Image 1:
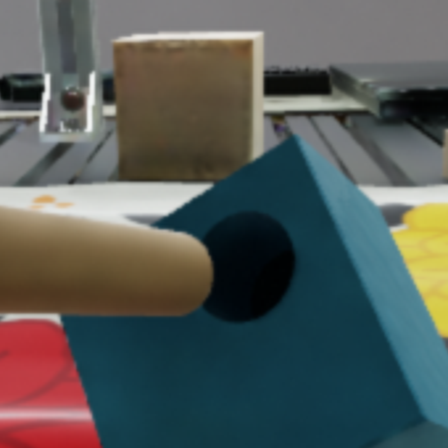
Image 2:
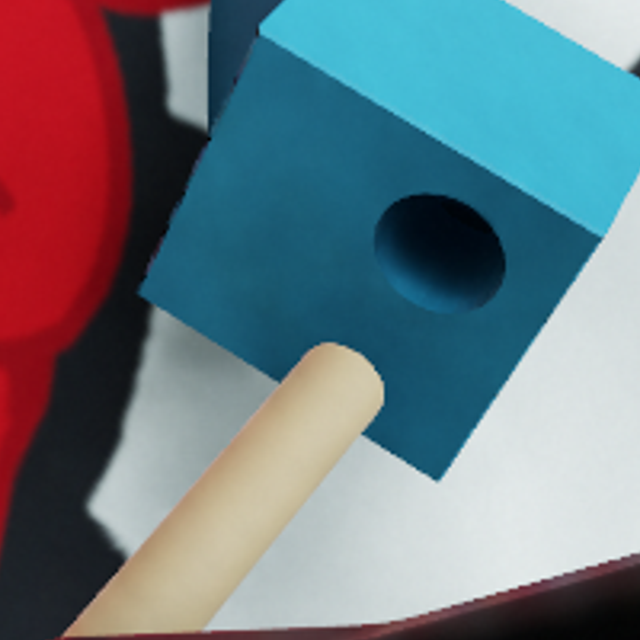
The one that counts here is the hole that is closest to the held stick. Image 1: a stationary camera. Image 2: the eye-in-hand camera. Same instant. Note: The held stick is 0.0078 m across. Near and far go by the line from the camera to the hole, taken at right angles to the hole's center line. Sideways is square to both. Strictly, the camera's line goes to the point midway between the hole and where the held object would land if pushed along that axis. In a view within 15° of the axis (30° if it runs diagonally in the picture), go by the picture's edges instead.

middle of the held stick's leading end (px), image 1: (179, 274)
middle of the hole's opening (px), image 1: (241, 266)
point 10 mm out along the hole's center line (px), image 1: (196, 241)
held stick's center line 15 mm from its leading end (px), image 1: (86, 267)
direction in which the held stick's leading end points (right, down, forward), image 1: [0.50, -0.01, 0.87]
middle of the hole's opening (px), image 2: (438, 254)
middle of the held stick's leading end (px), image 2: (347, 376)
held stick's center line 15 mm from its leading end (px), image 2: (254, 488)
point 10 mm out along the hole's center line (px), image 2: (400, 312)
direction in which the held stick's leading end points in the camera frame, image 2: [0.56, -0.56, 0.61]
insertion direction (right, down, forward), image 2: [0.44, -0.49, 0.75]
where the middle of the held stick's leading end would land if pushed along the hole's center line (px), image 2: (407, 286)
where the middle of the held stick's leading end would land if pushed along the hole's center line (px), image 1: (250, 309)
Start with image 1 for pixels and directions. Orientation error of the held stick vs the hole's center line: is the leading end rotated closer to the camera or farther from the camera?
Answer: farther
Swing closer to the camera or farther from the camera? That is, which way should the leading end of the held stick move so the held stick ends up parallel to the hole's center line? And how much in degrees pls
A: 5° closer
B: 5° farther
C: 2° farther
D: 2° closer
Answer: A
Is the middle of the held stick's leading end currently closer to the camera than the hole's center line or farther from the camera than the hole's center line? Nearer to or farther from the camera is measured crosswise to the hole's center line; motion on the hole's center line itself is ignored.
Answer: closer
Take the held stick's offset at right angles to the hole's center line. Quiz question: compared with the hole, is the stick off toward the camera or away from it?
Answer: Toward it
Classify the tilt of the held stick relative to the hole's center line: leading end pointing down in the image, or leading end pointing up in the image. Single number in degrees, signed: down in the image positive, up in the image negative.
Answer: -10
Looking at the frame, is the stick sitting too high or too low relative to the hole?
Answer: Too low
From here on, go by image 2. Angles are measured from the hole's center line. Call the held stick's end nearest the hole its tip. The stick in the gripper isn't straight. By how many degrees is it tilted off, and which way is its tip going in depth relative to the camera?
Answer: 11°, tip toward the camera
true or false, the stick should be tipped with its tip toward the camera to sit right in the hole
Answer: false
